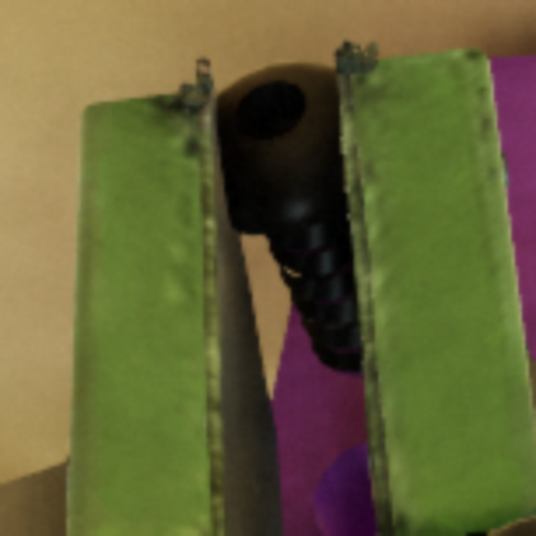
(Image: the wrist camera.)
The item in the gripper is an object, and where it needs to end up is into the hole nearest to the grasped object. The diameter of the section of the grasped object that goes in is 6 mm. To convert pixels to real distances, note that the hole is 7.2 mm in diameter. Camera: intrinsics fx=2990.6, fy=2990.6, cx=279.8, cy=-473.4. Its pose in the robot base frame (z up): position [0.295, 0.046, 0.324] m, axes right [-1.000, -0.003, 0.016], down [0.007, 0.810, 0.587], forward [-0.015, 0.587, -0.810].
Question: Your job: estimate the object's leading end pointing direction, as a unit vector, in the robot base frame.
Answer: [-0.28, 0.96, -0.01]
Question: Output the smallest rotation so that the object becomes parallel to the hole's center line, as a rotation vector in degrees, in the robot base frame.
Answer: [1, 0, 0]
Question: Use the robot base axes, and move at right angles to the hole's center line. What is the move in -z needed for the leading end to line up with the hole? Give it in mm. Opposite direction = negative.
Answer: -5.7
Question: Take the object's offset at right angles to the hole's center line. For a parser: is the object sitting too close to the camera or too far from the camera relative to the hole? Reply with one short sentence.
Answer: It is too far from the camera.
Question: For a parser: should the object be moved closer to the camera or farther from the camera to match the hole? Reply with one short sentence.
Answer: It should be moved closer to the camera.
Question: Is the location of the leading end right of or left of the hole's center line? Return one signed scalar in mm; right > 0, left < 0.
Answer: 3.0
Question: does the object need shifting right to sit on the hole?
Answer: no
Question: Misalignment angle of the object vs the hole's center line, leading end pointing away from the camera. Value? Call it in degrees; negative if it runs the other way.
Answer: 0.9
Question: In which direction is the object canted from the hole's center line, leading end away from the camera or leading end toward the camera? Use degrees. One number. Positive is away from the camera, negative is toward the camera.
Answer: 0.9
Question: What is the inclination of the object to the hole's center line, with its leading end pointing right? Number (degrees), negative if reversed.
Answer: 0.0
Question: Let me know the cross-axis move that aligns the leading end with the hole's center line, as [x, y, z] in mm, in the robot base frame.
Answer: [1.3, 0.4, 5.7]
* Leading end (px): [366, 339]
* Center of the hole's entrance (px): [374, 495]
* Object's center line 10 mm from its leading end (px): [318, 225]
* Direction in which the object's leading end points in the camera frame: [0.27, 0.77, 0.58]
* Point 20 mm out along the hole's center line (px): [273, 265]
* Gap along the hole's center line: 6.0 mm
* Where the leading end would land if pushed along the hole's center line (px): [394, 404]
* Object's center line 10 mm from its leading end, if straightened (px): [317, 223]
